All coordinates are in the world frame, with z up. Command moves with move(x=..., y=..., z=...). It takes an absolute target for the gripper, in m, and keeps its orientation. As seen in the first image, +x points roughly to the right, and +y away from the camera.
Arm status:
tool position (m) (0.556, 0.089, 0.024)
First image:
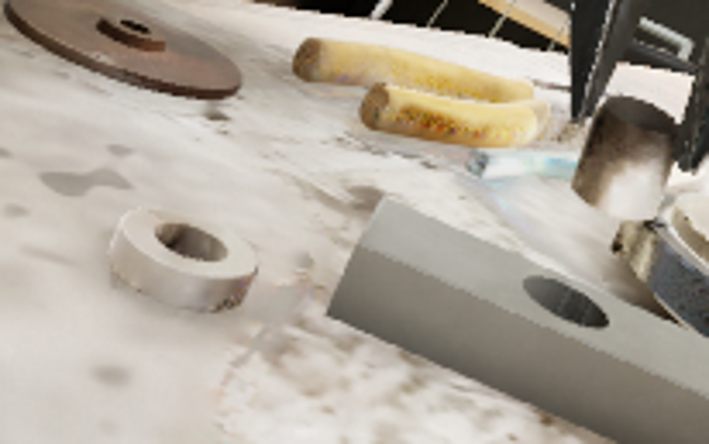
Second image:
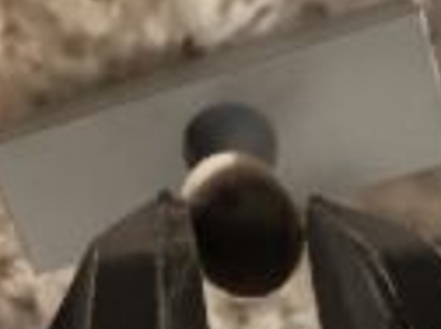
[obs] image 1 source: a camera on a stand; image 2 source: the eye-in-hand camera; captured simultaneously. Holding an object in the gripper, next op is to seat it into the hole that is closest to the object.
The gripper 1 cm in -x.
move(x=0.546, y=0.089, z=0.024)
